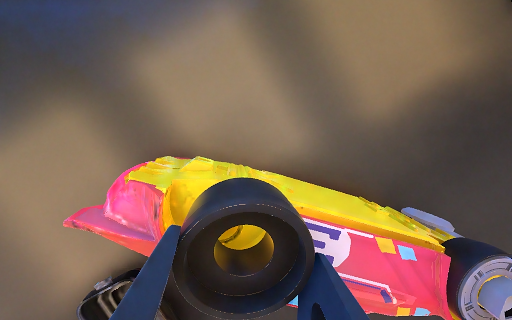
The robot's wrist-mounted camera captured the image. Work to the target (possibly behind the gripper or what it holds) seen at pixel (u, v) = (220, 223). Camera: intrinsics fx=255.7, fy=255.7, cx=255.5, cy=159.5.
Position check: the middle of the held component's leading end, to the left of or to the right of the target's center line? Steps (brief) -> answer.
Leading end at (241, 227), target at (220, 223)
Gap along the axis ≈ 5.9 mm
Pushed straight on, it lands at (240, 221)
Its miss has a component of 20.0 px to the right
Scale that way ≈ 2.34 px/mm
Offset = 20.0 / 2.34 = 8.5 mm
=> right
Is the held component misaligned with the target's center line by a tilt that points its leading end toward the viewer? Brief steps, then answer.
Leading end at (241, 227)
20 mm back along its center line: (245, 260)
If it were straight, that would be at (243, 251)
The difference has a component of 9.8 px away from the viewer
At about 2.81 px/mm, that's 9.8 / 2.81 = 3.5 mm
Its tail end leans asin(3.5 / 20) = 10° that way, so its leading end points toward the viewer
=> yes
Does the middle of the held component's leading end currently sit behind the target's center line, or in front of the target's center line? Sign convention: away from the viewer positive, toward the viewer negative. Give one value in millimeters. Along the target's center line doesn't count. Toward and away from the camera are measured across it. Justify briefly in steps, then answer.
Leading end at (241, 227), target at (220, 223)
Gap along the axis ≈ 5.9 mm
Pushed straight on, it lands at (240, 221)
Its miss has a component of 1.2 px toward the viewer
Scale that way ≈ 2.22 px/mm
Offset = 1.2 / 2.22 = 0.5 mm
=> -0.5
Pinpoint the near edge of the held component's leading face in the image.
(241, 176)
